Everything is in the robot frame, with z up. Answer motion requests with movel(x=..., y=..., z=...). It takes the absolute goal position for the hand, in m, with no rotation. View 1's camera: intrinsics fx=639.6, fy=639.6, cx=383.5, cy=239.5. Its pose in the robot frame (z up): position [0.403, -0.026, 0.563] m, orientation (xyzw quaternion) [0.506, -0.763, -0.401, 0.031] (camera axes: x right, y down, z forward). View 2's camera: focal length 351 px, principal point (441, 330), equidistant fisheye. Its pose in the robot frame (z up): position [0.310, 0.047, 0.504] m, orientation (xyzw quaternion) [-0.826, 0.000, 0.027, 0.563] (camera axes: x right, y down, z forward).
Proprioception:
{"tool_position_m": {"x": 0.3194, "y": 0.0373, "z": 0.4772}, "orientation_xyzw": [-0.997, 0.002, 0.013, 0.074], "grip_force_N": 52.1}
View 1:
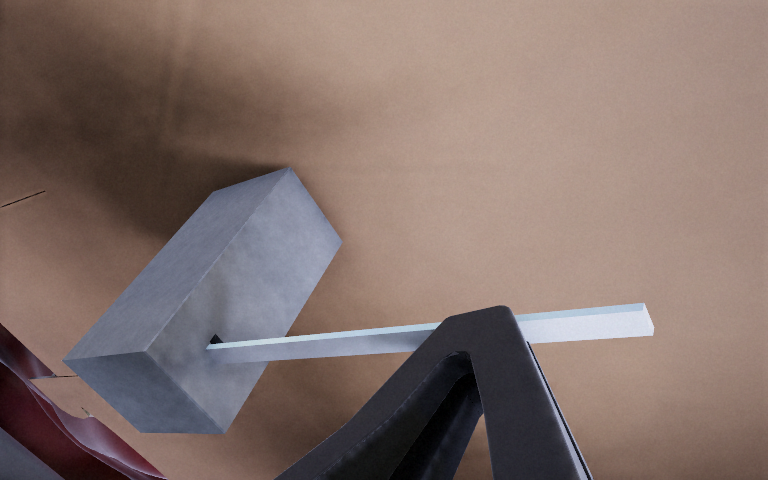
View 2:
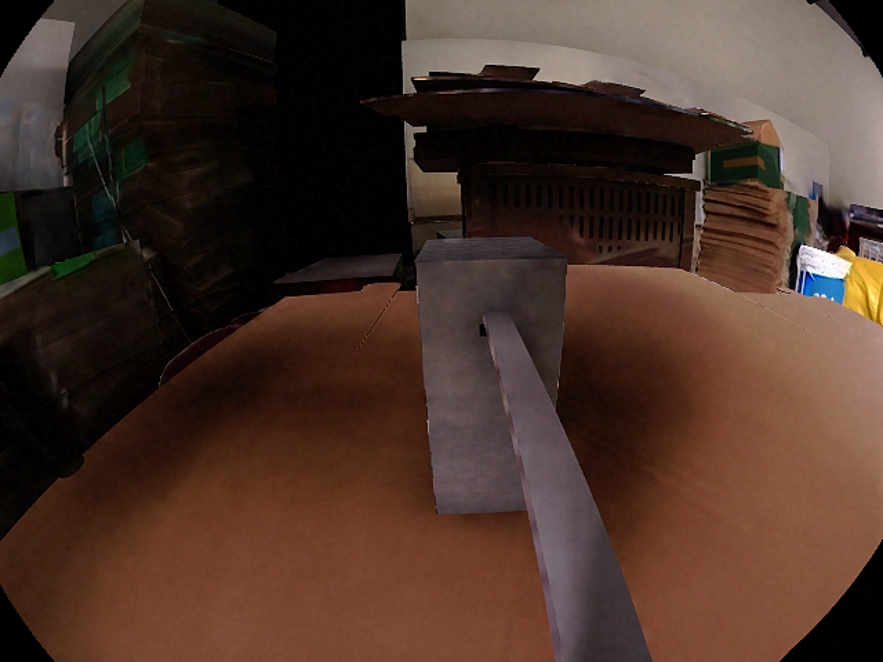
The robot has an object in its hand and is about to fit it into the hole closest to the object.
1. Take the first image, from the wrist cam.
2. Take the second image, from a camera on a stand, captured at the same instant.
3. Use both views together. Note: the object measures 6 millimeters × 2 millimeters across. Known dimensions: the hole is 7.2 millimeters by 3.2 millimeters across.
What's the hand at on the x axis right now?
0.3194
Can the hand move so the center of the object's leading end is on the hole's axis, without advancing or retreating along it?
movel(x=0.3191, y=0.0373, z=0.4737)
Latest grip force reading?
52.1 N
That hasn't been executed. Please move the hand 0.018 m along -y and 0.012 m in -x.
movel(x=0.3074, y=0.0193, z=0.4772)
